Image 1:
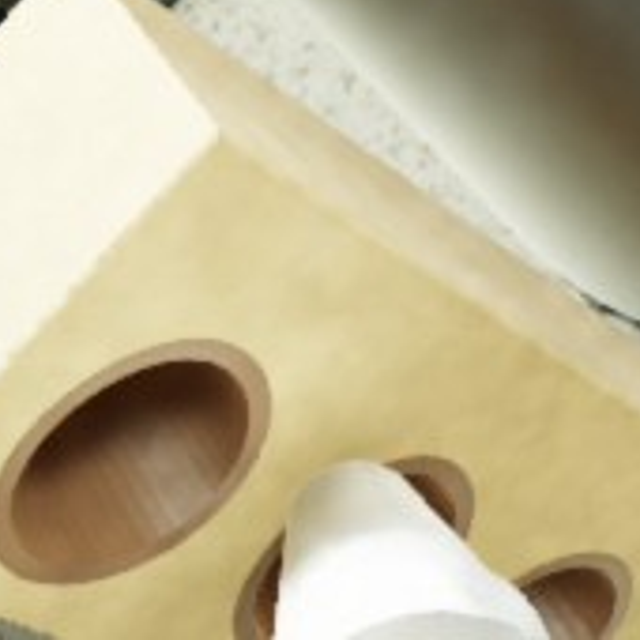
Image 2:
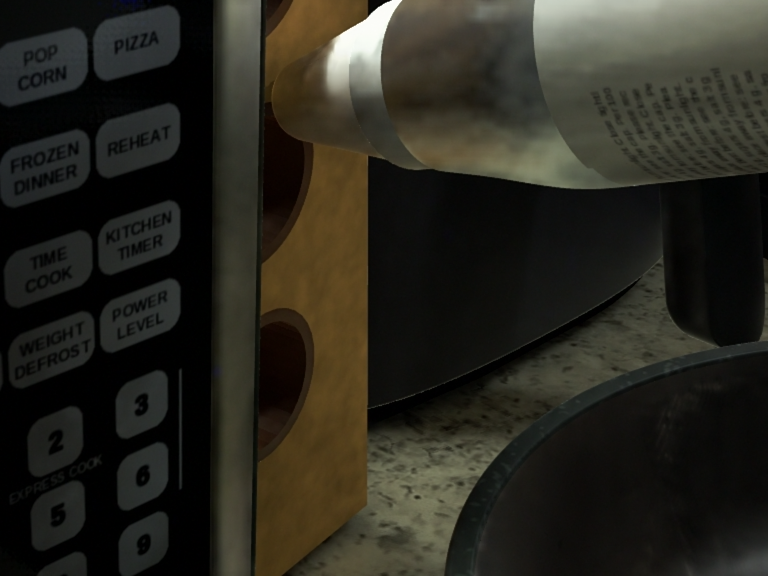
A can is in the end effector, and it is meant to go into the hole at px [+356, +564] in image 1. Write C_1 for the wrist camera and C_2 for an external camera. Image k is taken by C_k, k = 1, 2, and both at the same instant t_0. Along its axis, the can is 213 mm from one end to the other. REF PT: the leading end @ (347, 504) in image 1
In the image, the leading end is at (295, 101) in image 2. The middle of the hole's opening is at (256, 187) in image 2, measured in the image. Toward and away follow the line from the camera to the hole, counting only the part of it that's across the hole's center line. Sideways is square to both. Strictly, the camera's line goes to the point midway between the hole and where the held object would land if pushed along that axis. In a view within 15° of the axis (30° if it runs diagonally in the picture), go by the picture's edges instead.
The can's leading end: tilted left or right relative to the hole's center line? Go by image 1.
Right

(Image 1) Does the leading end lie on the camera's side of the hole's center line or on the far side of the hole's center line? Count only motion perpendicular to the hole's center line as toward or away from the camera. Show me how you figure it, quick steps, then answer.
Image 1: leading end at (347, 504), hole at (356, 564)
Image 2: leading end at (295, 101), hole at (256, 187)
Let g be the gap along the axis, d the offset away from image 1's camera, and s the offset to the right in image 1
s ≈ 3.8 mm
In image 1 it looks -7.4 mm out along the axis: 0.86 g + 0.51 d = -7.4
In image 2 it looks -21.3 mm across the axis (down is positive): 0.97 d - 0.26 s = -21.3
Solving: g = 3.8 mm, d = -20.9 mm
Answer: Camera's side

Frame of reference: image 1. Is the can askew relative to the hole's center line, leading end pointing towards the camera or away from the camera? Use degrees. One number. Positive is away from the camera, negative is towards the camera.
20

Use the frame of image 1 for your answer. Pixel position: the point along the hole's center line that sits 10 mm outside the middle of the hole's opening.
(390, 614)

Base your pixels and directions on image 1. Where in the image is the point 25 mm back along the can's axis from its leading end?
(386, 620)

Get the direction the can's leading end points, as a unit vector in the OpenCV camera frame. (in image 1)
[-0.13, -0.36, 0.92]

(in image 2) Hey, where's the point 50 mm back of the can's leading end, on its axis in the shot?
(456, 74)

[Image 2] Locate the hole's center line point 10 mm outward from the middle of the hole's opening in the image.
(290, 198)

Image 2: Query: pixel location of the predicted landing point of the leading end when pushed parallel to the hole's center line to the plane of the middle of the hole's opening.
(281, 97)

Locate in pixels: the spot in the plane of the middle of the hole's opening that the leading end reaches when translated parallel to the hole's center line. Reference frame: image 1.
(333, 485)
